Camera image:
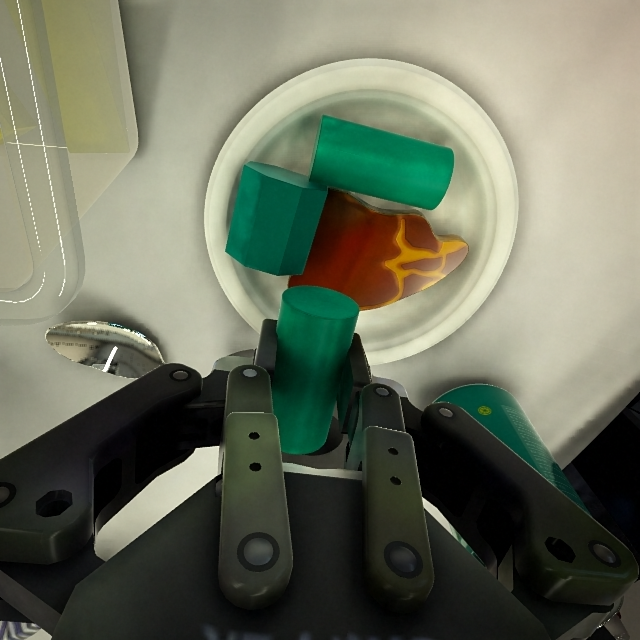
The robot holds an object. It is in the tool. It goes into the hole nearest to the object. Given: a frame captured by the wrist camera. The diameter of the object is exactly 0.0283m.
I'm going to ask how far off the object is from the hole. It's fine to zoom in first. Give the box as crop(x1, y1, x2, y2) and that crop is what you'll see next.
crop(140, 300, 480, 640)
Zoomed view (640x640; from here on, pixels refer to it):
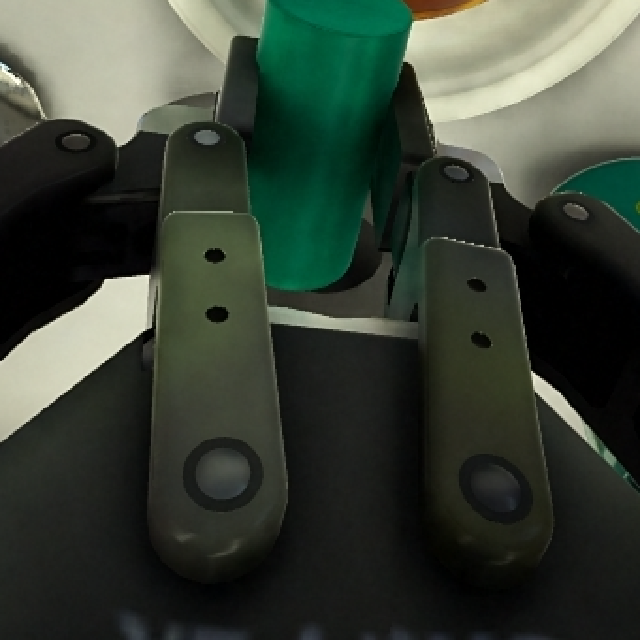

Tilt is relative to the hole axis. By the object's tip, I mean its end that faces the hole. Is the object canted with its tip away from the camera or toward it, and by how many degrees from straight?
Tip toward the camera, 3°

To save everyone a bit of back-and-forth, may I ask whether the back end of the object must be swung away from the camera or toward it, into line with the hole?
Toward

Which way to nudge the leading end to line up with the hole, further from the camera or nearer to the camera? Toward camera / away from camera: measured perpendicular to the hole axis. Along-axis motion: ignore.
further

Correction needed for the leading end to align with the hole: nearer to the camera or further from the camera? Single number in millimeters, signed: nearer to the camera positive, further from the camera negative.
-18

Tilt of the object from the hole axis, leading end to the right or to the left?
left

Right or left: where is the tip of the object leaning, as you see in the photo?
left

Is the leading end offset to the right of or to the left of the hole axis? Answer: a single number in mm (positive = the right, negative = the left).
-7

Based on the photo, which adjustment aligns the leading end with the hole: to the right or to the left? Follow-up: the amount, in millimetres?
right, 7 mm

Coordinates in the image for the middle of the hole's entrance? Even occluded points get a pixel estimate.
[320, 245]

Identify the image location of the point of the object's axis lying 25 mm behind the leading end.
[309, 151]

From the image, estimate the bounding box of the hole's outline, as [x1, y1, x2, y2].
[257, 203, 383, 293]

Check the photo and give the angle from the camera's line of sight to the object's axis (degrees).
50 degrees

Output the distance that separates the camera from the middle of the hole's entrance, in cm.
20.6 cm

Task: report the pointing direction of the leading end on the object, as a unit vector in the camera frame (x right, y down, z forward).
[-0.19, 0.89, 0.42]

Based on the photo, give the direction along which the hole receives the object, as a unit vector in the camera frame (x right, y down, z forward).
[-0.09, 0.88, 0.47]

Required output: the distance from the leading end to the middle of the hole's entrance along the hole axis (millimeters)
16 mm

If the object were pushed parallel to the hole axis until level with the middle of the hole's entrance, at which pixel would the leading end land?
[284, 297]

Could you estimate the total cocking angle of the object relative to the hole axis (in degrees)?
7 degrees
